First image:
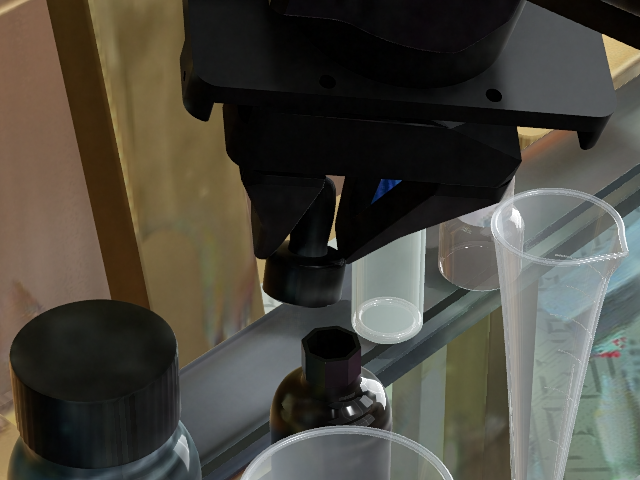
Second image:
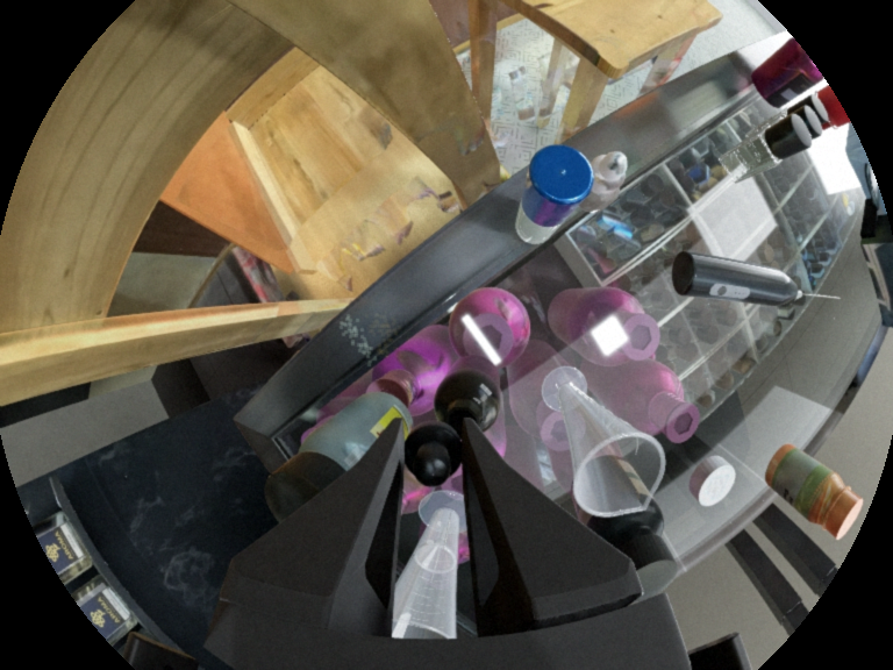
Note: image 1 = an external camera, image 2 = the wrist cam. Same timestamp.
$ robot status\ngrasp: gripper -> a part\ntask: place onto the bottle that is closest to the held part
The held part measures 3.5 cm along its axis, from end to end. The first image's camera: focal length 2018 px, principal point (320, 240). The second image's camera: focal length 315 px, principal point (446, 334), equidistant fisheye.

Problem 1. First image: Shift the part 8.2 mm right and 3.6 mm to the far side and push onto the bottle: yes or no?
No. Tilt the part's rear end 8° left and 16° to the near side, pivoting on its leading end. Then make that move, and slide it straight on.
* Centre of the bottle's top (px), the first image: (331, 343)
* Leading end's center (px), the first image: (301, 295)
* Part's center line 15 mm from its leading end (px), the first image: (308, 244)
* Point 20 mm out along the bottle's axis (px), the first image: (331, 286)
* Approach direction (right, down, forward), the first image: [0.00, 0.82, 0.57]
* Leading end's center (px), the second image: (433, 446)
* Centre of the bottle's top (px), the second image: (461, 423)
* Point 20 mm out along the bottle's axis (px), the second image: (455, 443)
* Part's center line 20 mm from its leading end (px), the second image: (432, 460)
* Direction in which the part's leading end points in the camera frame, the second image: [-0.03, 0.12, 0.99]
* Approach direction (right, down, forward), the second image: [0.16, -0.13, 0.98]
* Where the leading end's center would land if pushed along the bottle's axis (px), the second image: (441, 426)
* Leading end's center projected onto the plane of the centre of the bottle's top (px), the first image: (301, 351)
